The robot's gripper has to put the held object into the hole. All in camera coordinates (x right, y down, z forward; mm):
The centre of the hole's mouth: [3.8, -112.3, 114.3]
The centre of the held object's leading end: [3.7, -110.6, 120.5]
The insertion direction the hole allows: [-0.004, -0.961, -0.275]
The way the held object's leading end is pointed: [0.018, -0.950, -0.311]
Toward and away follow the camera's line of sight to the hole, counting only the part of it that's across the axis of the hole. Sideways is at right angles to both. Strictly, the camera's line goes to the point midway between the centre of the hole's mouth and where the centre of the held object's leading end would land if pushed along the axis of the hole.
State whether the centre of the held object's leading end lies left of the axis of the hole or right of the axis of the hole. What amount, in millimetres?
0 mm
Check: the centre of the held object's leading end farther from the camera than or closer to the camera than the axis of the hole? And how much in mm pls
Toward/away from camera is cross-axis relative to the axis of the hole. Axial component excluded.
farther, 5 mm
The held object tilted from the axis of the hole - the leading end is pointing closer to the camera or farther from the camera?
closer
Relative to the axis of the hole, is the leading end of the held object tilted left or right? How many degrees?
right, 1°
